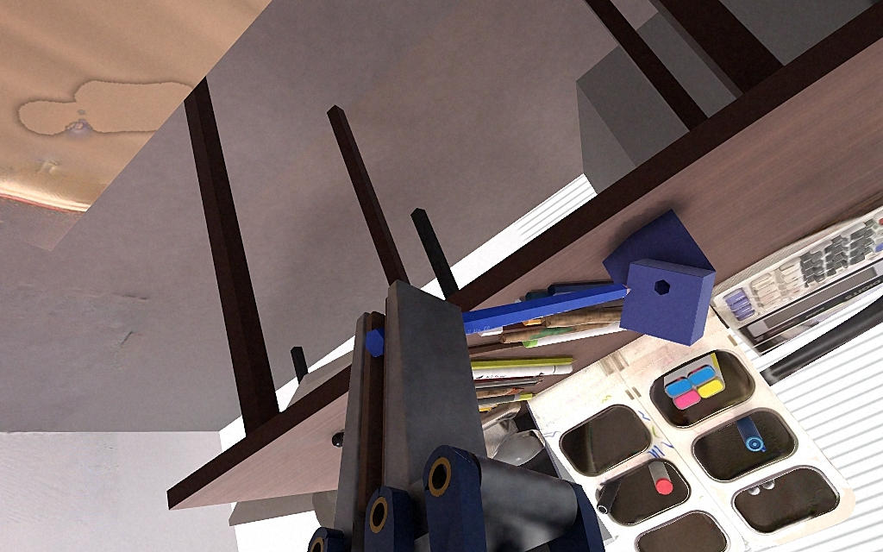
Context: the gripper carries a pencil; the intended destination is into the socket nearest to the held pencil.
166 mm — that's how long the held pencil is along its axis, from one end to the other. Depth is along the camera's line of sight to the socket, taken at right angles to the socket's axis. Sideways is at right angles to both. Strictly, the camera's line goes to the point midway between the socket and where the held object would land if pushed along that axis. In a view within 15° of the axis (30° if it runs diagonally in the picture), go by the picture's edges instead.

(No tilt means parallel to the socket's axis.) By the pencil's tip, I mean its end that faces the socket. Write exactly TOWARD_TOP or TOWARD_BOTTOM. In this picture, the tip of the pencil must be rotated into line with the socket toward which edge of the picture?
TOWARD_TOP
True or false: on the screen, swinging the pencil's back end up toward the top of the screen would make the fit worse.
True
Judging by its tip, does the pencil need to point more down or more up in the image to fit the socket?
up
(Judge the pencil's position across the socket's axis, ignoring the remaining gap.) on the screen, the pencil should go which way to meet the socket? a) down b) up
a
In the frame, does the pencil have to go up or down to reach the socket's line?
It has to go down in the frame.
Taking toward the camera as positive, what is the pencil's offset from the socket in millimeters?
-3.6 mm
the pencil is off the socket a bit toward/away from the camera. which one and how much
away, 3.6 mm
